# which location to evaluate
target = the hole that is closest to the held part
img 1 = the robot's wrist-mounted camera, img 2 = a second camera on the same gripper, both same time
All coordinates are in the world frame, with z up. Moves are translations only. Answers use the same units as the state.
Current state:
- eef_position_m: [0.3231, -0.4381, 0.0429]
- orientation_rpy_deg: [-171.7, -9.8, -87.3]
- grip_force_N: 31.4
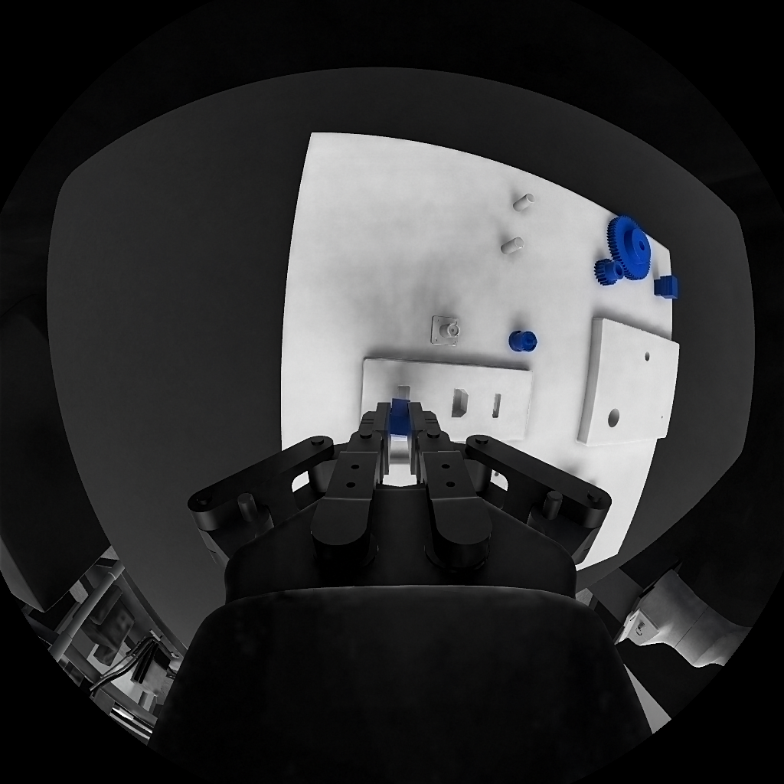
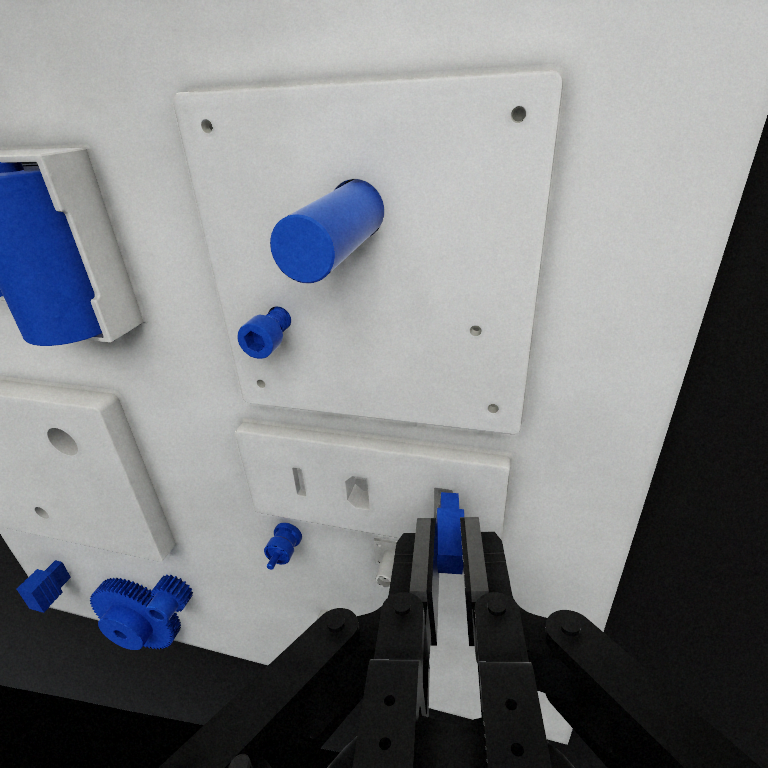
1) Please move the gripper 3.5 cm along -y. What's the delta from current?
[0.0000, -0.0350, 0.0000]

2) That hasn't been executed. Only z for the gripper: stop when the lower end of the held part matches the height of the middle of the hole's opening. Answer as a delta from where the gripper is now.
[0.0000, 0.0000, -0.0072]
